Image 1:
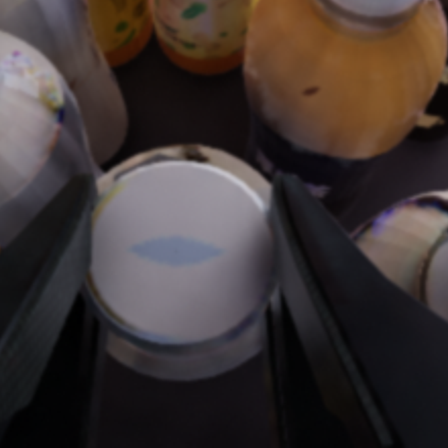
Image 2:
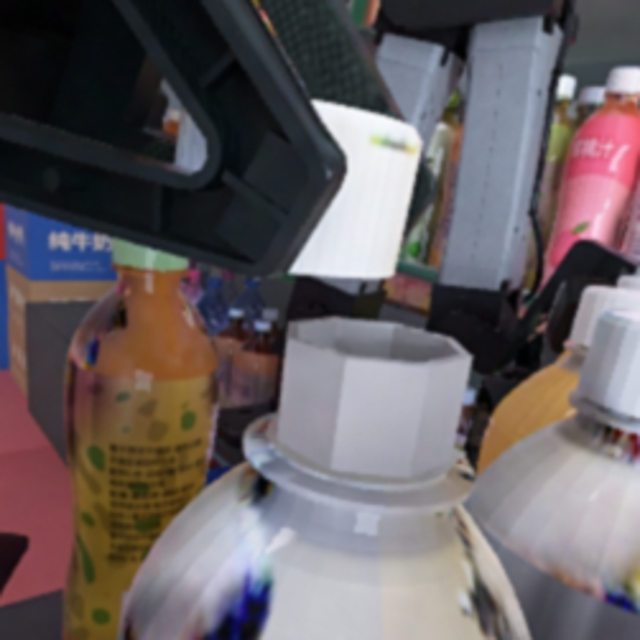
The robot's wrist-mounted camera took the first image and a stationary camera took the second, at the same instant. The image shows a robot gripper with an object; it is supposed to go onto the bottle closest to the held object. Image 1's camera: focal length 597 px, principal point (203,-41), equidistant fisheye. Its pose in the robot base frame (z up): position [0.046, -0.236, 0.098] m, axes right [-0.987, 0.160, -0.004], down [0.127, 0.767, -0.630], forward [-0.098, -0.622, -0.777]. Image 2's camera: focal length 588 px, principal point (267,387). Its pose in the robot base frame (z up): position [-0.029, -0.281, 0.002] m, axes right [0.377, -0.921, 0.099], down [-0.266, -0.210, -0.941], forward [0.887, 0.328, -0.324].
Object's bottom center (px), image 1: (182,276)
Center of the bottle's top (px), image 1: (165,213)
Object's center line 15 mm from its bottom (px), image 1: (177,256)
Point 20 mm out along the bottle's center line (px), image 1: (158,183)
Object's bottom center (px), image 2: (280,258)
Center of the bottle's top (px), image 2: (375,337)
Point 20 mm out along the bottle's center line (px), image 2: (400,182)
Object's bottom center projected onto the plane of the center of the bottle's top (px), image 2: (273,321)
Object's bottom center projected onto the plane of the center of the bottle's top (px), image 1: (184,283)
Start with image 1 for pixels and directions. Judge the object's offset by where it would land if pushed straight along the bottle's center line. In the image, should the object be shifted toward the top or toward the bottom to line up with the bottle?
Toward the top
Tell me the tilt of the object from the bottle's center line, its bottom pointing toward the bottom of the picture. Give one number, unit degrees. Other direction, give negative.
3.3
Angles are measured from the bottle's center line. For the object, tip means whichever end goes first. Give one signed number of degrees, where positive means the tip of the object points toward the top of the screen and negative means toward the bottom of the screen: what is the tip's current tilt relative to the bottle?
-3.3
